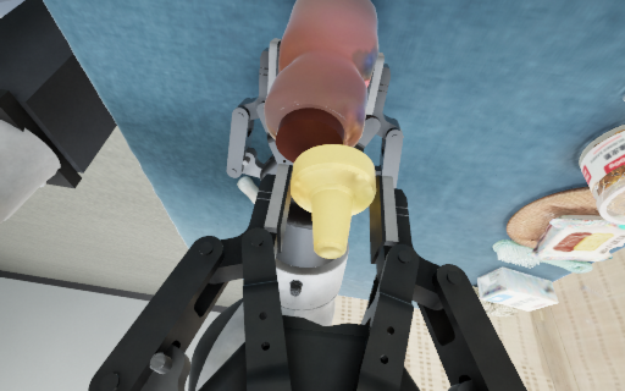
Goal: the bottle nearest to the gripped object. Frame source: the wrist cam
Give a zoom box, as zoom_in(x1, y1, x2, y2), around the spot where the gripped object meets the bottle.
zoom_in(250, 20, 480, 250)
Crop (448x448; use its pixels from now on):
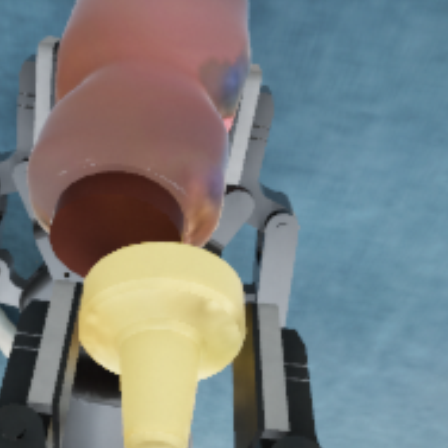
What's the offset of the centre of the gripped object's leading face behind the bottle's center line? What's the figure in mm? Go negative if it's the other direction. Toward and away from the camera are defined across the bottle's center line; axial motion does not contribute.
1
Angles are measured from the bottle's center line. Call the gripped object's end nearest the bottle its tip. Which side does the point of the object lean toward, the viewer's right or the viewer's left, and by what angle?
The viewer's left, 3°
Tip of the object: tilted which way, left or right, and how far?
3° to the left
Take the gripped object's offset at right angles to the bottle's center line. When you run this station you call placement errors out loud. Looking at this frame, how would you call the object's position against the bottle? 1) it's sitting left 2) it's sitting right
2
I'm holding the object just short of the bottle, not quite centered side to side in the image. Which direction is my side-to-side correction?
Leftward.
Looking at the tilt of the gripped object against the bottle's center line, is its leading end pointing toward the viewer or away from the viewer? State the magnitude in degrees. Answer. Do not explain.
away, 1 degree
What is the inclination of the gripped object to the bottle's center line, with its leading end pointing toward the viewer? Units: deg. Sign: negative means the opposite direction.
-1
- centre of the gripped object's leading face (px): (162, 297)
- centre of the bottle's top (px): (115, 245)
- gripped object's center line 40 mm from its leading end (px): (154, 435)
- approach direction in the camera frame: [0.14, -0.81, 0.56]
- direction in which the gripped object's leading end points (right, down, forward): [0.08, -0.81, 0.58]
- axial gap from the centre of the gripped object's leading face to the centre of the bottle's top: 15 mm
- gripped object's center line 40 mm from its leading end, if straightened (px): (144, 435)
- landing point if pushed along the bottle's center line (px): (168, 256)
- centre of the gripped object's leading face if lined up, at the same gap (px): (107, 286)
